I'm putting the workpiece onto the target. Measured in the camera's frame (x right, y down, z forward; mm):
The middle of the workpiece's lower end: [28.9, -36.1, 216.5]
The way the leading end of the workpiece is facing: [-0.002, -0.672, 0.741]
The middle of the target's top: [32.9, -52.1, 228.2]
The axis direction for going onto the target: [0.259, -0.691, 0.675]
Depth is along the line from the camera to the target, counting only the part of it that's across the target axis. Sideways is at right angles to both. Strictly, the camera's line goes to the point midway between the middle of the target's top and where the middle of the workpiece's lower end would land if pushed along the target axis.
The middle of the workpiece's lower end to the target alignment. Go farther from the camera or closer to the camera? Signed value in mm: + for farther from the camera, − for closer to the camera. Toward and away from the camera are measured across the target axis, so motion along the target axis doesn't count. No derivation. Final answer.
-2.6
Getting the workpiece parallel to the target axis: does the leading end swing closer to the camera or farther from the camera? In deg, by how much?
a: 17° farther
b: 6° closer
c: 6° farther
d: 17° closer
b
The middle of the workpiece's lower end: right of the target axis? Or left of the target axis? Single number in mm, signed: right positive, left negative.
1.7
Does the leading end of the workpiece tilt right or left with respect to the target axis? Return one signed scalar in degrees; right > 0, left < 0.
-14
